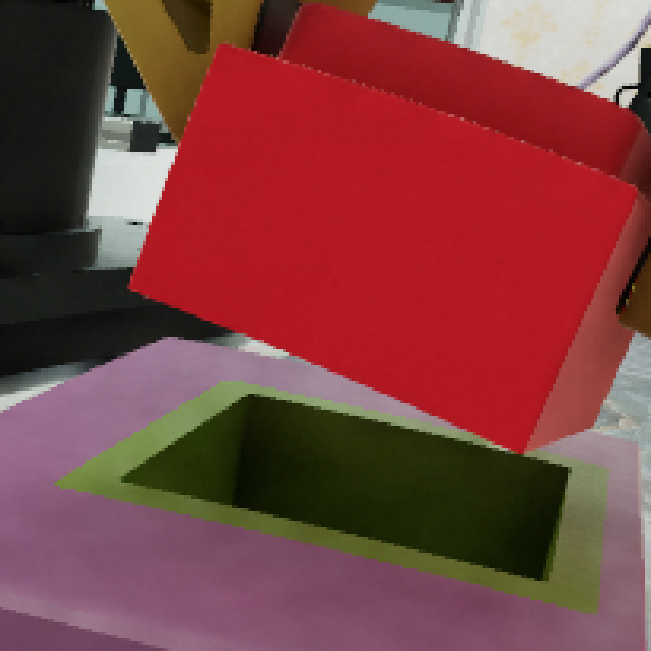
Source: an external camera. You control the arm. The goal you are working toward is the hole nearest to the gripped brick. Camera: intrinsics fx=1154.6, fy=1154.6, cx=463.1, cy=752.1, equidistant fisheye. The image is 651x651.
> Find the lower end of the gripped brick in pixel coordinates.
[385, 361]
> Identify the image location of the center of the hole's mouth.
[373, 469]
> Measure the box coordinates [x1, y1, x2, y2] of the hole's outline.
[116, 392, 571, 583]
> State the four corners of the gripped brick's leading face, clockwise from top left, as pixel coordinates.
[124, 288], [294, 300], [592, 428], [521, 456]
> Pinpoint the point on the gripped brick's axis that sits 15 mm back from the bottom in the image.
[456, 190]
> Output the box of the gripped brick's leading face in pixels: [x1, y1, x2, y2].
[124, 288, 592, 456]
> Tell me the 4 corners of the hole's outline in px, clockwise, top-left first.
[116, 480], [249, 392], [571, 467], [548, 583]
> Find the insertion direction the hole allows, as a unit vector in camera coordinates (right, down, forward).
[-0.21, 0.84, 0.50]
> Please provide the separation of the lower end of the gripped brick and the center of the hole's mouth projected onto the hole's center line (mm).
9.3
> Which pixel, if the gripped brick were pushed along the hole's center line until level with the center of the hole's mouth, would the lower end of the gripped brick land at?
[364, 468]
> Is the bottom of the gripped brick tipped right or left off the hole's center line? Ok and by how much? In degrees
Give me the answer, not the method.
10° left
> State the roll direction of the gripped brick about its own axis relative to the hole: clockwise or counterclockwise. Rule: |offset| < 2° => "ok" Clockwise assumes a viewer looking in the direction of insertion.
clockwise
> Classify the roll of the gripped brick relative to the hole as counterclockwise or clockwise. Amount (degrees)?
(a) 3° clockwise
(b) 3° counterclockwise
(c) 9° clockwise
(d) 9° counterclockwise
c
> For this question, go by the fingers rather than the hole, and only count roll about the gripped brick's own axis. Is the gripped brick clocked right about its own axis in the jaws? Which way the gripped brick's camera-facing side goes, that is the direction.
no
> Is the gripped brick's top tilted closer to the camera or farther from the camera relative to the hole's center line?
farther
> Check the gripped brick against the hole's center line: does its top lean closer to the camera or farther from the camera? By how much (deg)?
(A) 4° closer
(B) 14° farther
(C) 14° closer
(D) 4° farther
D
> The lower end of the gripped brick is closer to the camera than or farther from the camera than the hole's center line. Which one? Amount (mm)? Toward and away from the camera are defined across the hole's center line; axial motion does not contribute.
0.1 mm closer
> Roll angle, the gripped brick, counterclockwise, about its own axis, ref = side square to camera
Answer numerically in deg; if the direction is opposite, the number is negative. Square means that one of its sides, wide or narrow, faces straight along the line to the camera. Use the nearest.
-17
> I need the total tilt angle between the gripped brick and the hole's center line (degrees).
11
